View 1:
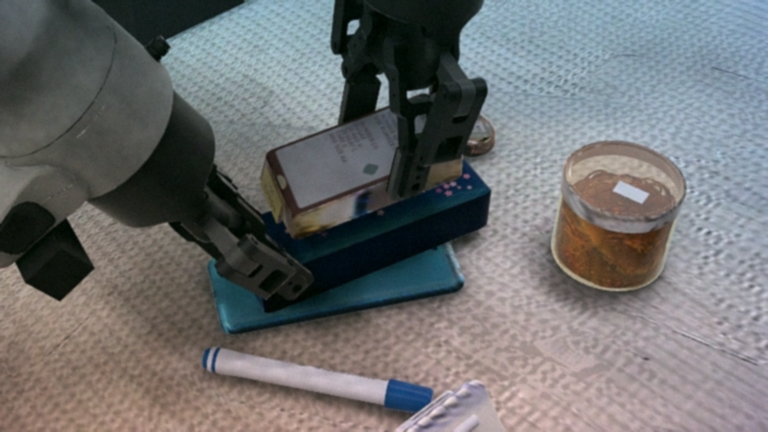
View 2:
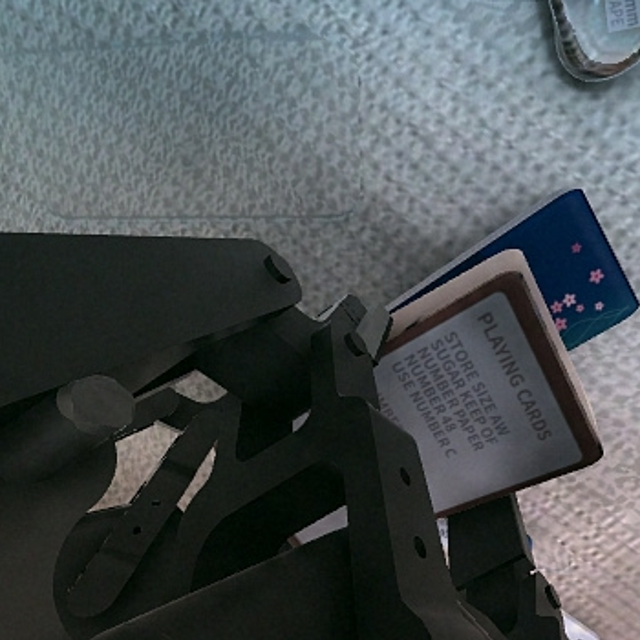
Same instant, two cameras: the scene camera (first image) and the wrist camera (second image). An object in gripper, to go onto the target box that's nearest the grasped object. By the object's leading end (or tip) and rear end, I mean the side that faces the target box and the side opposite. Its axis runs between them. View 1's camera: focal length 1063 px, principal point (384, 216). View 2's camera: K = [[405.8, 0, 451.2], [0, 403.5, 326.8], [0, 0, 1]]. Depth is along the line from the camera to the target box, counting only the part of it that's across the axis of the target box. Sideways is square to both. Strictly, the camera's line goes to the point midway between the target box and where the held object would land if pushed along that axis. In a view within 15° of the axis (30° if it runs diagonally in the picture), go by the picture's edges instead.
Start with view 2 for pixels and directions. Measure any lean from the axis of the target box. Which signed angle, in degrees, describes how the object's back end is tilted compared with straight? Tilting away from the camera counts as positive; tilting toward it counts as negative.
+6°

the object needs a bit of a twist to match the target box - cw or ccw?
ccw

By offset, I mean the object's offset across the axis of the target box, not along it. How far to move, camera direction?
2.4 mm toward the camera.

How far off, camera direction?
2.4 mm too far from the camera.
